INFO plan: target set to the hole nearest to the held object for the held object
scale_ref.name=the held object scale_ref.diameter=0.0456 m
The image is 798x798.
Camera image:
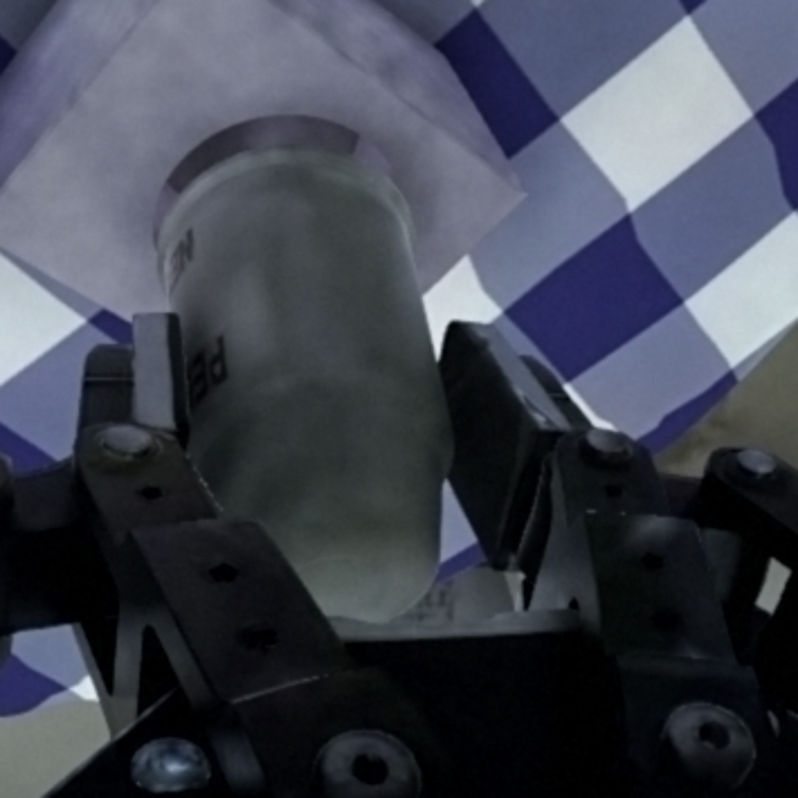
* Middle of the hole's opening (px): x=278, y=226
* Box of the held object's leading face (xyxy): [156, 142, 413, 346]
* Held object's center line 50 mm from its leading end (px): x=317, y=470
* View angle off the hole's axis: 35°
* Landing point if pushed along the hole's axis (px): x=275, y=207
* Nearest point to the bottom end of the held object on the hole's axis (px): x=289, y=271
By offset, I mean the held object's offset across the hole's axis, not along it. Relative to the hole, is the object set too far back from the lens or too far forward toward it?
Too far forward toward the lens, 4.4 mm.
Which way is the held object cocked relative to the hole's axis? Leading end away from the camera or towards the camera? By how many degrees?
Towards, 2°
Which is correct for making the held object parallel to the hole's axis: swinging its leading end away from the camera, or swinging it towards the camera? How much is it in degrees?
Away, 2°
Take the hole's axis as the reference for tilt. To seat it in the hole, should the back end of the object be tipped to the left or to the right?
right
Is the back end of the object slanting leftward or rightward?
It slants leftward.
